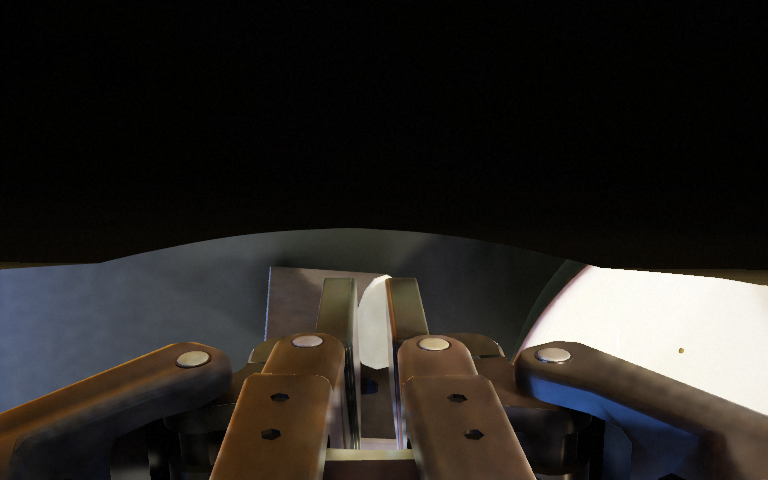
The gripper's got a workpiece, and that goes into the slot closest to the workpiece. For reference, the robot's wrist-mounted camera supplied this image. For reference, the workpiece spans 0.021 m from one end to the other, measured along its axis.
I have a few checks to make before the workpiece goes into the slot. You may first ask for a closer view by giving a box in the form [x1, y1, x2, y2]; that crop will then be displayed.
[240, 200, 520, 480]
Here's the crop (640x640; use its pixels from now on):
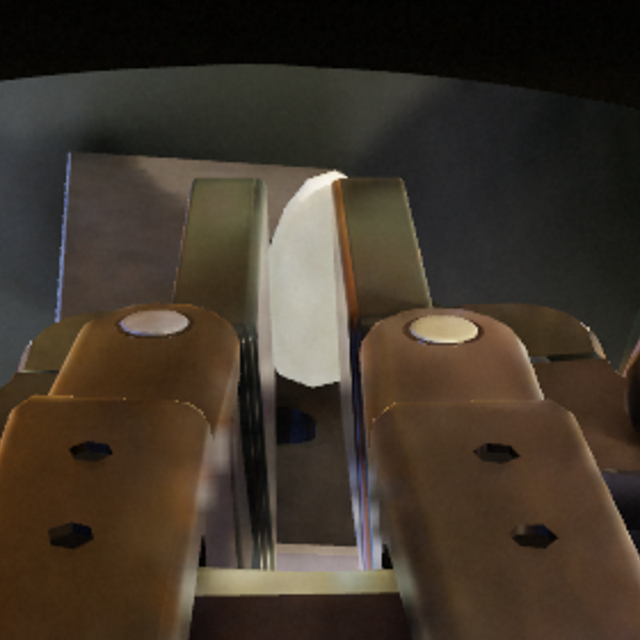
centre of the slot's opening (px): x=228, y=422
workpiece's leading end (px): x=311, y=386
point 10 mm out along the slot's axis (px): x=238, y=324
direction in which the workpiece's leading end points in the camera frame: [-0.10, 0.98, 0.19]
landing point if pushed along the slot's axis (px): x=308, y=413
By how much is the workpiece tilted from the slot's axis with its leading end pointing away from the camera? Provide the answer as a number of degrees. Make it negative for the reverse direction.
-7
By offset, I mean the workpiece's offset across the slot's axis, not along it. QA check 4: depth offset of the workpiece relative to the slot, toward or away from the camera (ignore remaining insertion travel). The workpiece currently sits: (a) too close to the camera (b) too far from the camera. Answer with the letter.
b
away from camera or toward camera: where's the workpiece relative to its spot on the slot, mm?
away from camera, 3.5 mm
